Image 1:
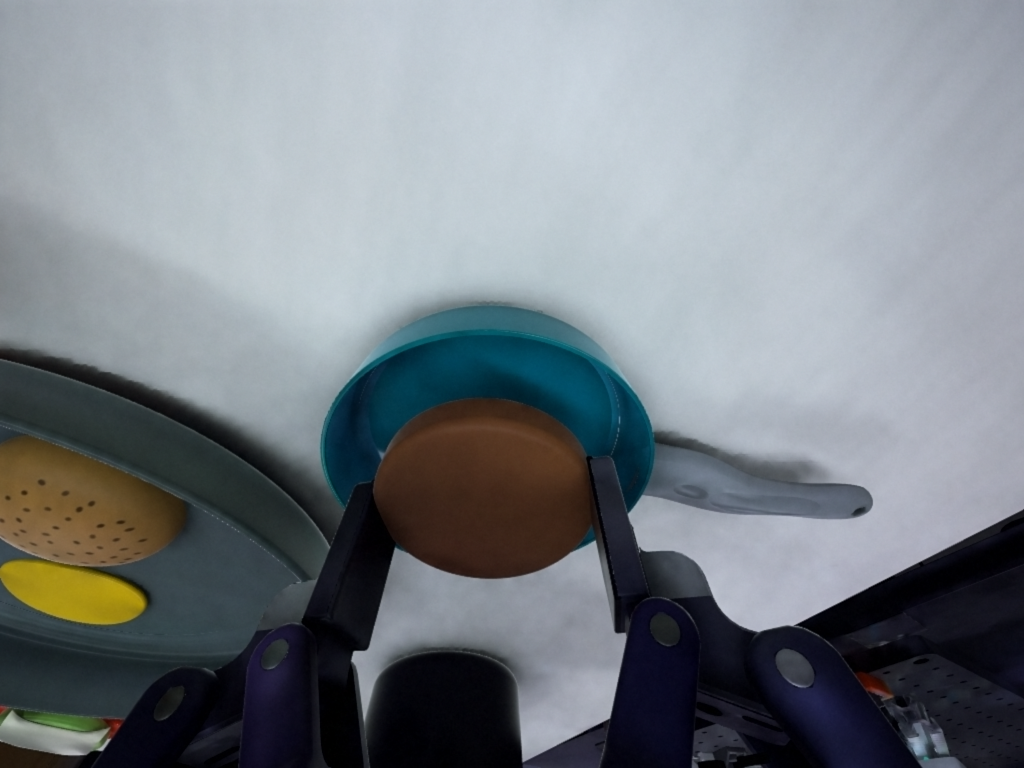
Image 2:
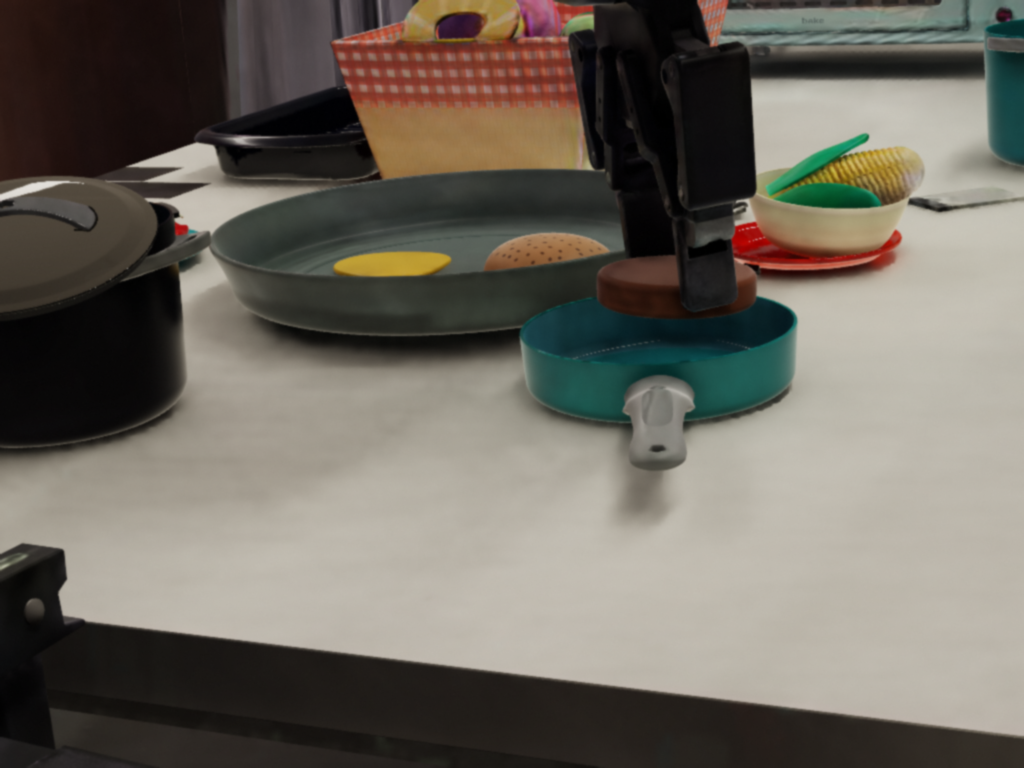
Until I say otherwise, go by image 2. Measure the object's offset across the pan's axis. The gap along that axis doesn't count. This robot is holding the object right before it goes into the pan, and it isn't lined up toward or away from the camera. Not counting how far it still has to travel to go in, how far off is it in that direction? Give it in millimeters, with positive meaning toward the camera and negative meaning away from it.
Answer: -1.8 mm
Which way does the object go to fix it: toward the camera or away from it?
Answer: Toward the camera, 1.8 mm.
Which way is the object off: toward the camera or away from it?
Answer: Away from the camera, 1.8 mm.
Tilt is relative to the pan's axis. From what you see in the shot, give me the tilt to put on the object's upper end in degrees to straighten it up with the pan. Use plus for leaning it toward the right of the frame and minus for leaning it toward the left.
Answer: -3°
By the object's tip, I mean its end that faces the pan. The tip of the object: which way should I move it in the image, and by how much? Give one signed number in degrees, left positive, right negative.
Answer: -3°
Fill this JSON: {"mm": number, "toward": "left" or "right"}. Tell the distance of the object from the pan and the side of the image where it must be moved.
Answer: {"mm": 7.9, "toward": "left"}
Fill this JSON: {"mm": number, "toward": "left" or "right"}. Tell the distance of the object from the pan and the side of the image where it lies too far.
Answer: {"mm": 7.9, "toward": "right"}
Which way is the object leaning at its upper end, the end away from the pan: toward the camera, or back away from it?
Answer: Back away from it
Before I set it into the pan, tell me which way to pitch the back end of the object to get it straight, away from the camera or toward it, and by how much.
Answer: Toward the camera by 2°
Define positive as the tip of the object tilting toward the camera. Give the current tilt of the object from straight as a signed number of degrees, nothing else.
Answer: 2
